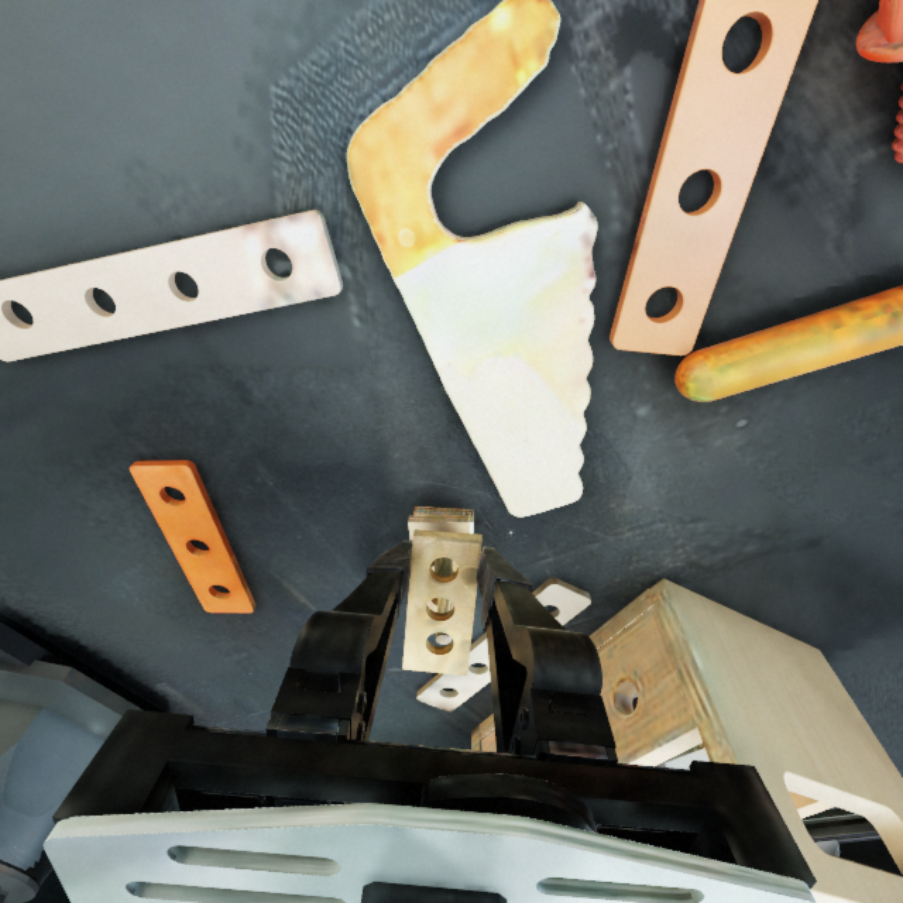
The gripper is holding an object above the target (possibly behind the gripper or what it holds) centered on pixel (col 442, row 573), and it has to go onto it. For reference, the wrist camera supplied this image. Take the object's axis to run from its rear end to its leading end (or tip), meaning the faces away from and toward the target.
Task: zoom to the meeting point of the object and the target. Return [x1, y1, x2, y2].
[330, 320, 670, 660]
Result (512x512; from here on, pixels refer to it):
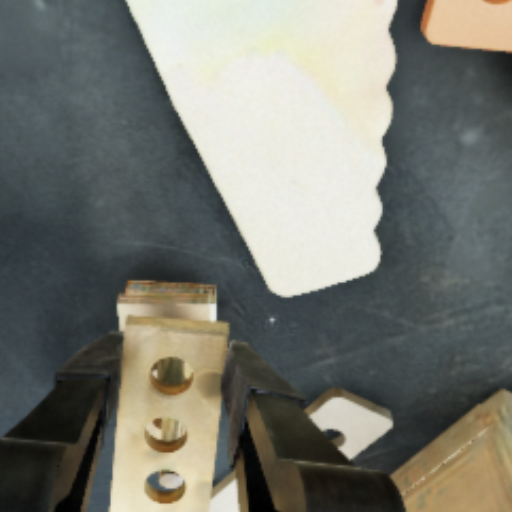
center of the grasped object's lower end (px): [165, 424]
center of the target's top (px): [168, 380]
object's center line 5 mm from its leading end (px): [165, 435]
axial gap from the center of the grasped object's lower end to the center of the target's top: 29 mm
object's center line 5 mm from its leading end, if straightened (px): [164, 438]
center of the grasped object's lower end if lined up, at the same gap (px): [163, 453]
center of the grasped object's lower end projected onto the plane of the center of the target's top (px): [170, 351]
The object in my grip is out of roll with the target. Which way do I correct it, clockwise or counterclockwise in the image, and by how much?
Counterclockwise, by 6°.
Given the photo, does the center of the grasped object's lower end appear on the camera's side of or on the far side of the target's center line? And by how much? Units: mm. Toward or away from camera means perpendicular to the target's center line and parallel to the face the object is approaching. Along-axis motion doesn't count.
camera's side, 14 mm
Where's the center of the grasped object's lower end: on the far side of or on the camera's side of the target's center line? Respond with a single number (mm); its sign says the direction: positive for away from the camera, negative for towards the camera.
-14
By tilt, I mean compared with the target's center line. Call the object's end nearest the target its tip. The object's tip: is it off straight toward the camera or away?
Away, by 15°.
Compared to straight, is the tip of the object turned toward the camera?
No
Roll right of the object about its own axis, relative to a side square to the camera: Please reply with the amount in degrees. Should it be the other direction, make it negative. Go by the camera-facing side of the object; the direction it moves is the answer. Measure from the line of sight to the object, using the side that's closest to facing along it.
+1
